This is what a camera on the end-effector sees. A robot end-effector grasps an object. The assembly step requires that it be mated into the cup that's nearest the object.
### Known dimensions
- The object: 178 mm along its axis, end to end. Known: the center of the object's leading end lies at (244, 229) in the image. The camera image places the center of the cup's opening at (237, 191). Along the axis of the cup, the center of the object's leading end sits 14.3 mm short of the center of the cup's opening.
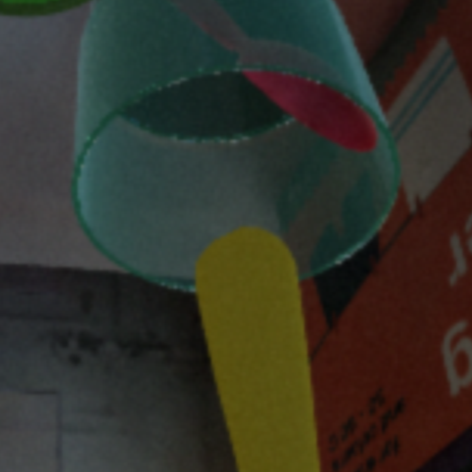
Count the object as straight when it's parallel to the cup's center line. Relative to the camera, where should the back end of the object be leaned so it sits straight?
Away from the camera
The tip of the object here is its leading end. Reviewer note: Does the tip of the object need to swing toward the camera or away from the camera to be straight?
The tip needs to swing 4° toward the camera.
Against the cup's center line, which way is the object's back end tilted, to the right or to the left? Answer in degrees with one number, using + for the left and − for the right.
0
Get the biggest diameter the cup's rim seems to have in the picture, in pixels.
316
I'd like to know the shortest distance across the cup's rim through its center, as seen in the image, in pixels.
218
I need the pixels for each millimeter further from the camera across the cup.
2.6
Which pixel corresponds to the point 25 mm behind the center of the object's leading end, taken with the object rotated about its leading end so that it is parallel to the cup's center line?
(255, 304)
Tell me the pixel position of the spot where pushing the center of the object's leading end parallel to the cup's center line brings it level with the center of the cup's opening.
(238, 191)
